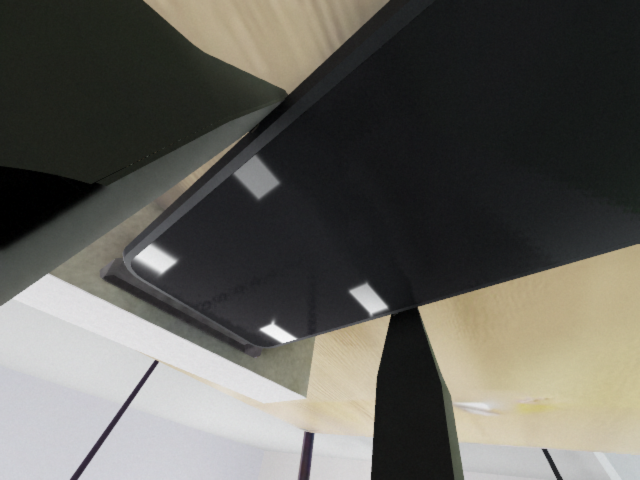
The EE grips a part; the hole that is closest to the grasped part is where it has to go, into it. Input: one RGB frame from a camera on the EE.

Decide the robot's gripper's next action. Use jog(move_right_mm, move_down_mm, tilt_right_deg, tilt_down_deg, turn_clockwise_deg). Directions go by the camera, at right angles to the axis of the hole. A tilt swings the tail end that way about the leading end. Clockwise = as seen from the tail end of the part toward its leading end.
jog(-1.0, 1.6, -7, 2, 2)
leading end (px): (205, 308)
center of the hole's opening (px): (197, 313)
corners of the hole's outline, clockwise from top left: (93, 274), (120, 254), (265, 339), (258, 360)
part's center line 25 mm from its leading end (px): (239, 291)
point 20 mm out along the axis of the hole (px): (217, 301)
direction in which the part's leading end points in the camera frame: [-0.82, 0.42, 0.40]
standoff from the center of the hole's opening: 0.0054 m
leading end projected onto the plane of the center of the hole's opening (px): (200, 311)
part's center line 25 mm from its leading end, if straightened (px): (232, 290)
